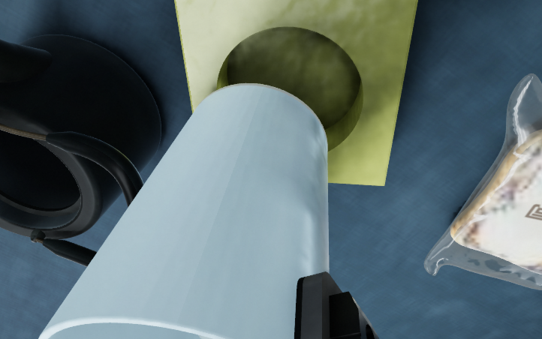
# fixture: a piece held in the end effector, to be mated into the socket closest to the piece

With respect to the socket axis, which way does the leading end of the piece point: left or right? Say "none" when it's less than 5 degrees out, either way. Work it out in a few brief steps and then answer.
Leading end at [258, 143]
50 mm back along its center line: [232, 229]
If it were straight, that would be at [236, 221]
The difference has a component of 2.3 px left
At about 2.82 px/mm, that's 2.3 / 2.82 = 0.8 mm
Its tail end leans asin(0.8 / 50) = 1° that way, so its leading end points right
Final answer: none
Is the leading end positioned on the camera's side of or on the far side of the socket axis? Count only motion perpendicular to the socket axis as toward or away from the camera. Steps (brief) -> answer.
Leading end at [258, 143], socket at [288, 100]
Gap along the axis ≈ 14.5 mm
Pushed straight in, it lands at [262, 126]
Its miss has a component of 32.0 px away from the camera
Scale that way ≈ 1.86 px/mm
Offset = 32.0 / 1.86 = 17.2 mm
Final answer: Far side
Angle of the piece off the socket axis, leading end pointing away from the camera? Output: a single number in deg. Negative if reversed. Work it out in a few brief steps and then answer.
If it were straight, the piece would be seen about 35° from end-on
It's seen about 40° from end-on
Its tail end leans 40 - 35 = 5° away from the camera, so its leading end points towards the camera
Final answer: -5
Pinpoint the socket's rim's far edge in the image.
[273, 157]
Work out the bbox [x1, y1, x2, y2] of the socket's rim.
[216, 26, 363, 159]
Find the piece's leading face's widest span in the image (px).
140 px
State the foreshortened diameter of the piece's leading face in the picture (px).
107 px
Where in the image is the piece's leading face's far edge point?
[248, 190]
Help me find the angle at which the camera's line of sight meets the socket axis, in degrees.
28 degrees
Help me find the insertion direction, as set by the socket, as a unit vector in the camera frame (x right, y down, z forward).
[0.11, -0.59, 0.80]
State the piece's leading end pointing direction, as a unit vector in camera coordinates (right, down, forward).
[0.14, -0.66, 0.74]
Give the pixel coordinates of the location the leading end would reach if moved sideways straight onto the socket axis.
[285, 116]
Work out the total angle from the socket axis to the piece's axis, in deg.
5 degrees
